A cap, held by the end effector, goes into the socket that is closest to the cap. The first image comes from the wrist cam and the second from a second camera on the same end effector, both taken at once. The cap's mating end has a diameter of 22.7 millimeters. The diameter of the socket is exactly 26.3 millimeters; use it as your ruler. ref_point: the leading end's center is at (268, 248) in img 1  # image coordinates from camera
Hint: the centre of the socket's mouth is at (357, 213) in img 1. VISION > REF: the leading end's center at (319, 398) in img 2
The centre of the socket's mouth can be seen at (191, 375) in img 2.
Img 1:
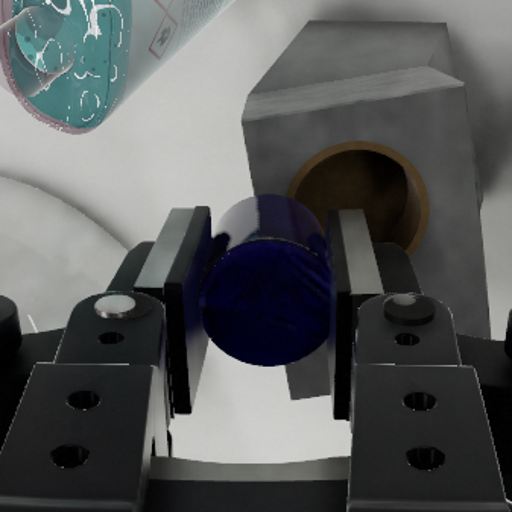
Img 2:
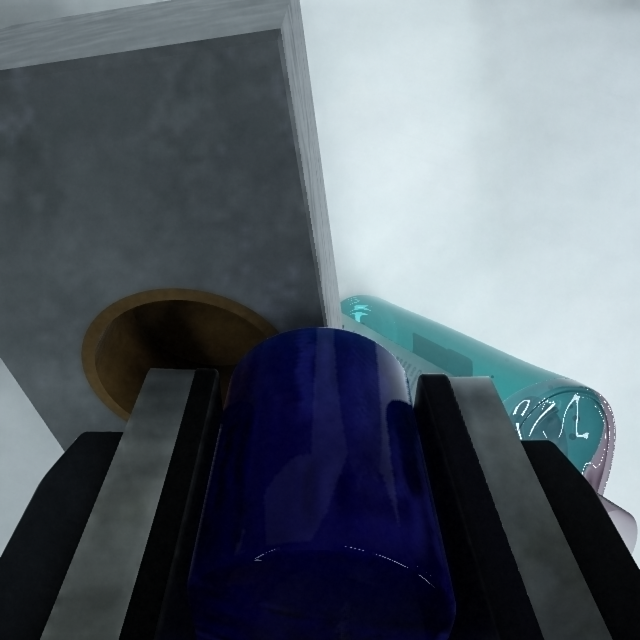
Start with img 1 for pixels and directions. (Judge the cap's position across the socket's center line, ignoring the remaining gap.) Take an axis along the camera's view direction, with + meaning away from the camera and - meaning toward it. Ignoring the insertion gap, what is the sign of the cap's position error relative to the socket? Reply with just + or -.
+

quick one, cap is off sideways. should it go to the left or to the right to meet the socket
to the right

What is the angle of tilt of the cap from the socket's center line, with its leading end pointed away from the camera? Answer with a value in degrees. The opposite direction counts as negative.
-3

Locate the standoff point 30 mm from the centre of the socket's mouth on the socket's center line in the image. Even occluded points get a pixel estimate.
(375, 261)

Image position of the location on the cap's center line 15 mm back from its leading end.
(268, 278)

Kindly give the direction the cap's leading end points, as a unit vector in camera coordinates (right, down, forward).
[0.01, -0.18, 0.98]

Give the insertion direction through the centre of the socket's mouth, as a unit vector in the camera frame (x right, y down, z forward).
[0.01, -0.13, 0.99]

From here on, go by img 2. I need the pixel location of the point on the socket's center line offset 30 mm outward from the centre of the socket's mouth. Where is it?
(130, 597)

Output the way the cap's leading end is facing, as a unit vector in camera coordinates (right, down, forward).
[0.01, -0.58, 0.81]

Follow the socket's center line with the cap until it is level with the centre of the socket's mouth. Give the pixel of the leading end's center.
(319, 354)

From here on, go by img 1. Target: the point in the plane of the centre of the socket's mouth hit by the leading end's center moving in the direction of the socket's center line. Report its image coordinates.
(268, 235)

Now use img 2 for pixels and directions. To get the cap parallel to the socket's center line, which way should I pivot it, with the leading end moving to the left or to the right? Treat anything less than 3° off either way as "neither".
neither
